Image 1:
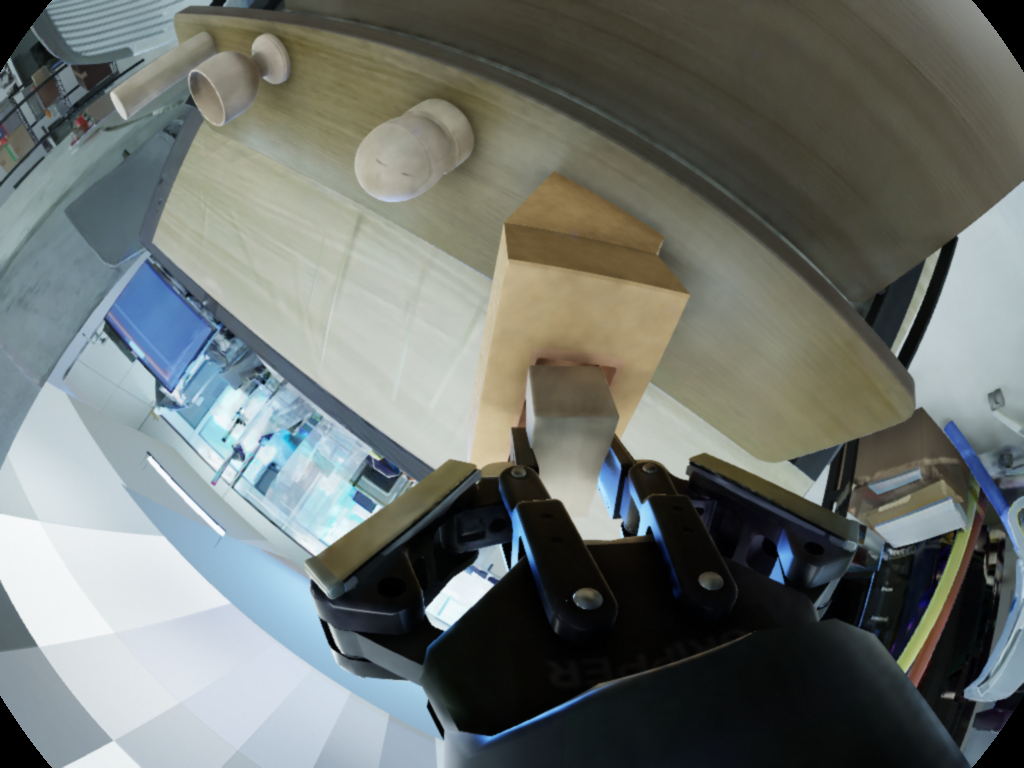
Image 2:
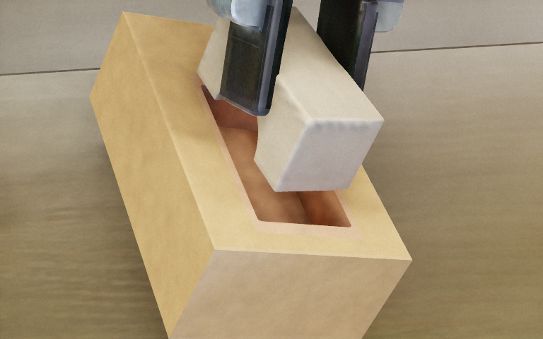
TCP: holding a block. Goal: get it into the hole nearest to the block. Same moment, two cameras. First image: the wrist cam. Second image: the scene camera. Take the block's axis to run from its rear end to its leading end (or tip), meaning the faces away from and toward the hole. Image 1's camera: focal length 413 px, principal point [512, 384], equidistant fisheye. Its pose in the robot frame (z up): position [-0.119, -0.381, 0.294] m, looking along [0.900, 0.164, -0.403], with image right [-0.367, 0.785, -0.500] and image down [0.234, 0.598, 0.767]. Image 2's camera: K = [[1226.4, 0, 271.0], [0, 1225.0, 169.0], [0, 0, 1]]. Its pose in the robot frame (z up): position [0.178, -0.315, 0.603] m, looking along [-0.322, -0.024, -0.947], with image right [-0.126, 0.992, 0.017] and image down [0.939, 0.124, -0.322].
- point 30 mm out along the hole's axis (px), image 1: [567, 473]
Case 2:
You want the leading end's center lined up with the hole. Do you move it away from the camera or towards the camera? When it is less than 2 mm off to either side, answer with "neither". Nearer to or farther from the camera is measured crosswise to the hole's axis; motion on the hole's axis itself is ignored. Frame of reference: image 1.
away
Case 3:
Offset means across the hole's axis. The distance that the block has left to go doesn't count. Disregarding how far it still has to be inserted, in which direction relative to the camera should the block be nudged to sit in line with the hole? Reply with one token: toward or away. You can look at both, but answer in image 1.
away
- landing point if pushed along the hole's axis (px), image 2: [262, 143]
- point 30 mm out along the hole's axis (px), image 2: [310, 83]
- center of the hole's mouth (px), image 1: [557, 420]
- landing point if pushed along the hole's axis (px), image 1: [554, 412]
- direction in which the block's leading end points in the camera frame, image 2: [-0.36, 0.75, 0.55]
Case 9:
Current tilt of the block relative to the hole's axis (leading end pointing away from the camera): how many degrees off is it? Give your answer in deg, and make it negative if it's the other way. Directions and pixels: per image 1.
2
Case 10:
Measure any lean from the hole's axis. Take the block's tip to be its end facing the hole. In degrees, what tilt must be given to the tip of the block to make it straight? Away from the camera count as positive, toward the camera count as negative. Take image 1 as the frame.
-2°
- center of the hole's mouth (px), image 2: [273, 153]
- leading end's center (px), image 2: [269, 129]
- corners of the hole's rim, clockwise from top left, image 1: [537, 357], [617, 367], [572, 468], [506, 463]
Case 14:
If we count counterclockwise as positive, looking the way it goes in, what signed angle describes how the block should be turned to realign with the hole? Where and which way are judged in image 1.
-8°
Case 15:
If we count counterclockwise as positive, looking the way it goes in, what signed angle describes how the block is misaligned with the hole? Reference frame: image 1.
8°
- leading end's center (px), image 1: [556, 422]
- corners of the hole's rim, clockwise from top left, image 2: [199, 84], [286, 95], [352, 227], [258, 221]
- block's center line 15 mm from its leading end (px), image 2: [286, 93]
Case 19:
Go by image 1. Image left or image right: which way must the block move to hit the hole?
Image right
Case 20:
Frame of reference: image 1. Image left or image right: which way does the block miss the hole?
Image left
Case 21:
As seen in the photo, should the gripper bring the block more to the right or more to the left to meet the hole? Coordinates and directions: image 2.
It should bring it more to the right.
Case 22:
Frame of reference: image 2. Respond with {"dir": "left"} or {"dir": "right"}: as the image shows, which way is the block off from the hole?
{"dir": "left"}
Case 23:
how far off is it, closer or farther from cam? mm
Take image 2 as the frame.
farther, 2.1 mm
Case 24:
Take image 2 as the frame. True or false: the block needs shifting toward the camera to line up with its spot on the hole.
True
